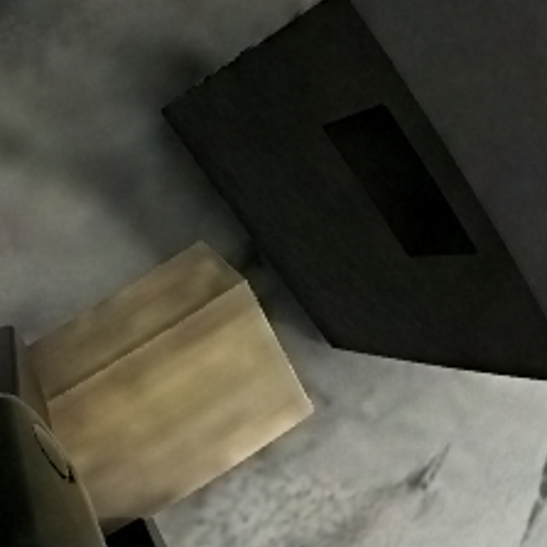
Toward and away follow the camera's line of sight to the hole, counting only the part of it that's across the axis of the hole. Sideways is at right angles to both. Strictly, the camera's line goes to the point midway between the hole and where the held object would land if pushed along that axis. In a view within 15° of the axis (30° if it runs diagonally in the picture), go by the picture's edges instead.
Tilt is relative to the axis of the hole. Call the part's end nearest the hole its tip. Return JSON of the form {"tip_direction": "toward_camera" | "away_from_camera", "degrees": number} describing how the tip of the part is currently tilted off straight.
{"tip_direction": "toward_camera", "degrees": 7.8}

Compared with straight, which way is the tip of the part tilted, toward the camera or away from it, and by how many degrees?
Toward the camera, 7.8°

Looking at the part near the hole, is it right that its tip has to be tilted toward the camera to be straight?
No

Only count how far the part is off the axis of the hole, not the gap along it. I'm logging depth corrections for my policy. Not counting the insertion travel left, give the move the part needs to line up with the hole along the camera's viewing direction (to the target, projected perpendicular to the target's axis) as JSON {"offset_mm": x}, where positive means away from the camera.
{"offset_mm": 1.7}

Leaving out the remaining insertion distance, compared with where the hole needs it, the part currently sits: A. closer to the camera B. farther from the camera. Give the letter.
A

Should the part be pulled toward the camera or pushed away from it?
pushed

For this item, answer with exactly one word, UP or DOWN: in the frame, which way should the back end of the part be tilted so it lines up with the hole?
DOWN

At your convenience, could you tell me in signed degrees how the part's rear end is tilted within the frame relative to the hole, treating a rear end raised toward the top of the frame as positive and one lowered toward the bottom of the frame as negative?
+8.9°
